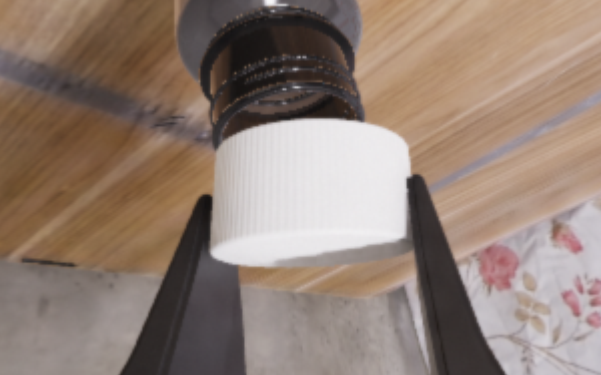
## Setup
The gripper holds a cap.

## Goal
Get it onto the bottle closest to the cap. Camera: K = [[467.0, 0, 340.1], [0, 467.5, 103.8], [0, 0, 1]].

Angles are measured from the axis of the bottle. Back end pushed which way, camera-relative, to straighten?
Toward the camera.
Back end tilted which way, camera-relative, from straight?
Away from the camera.
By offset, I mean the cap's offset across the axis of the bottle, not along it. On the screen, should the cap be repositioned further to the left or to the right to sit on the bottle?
It should be repositioned further to the left.
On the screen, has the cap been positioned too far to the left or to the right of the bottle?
It has been positioned too far to the right.
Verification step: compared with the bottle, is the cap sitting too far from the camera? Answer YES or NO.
NO
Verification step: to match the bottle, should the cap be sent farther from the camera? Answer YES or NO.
YES
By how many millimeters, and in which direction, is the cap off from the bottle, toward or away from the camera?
4 mm toward the camera
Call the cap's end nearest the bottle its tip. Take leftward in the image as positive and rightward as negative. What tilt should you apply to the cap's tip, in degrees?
10°
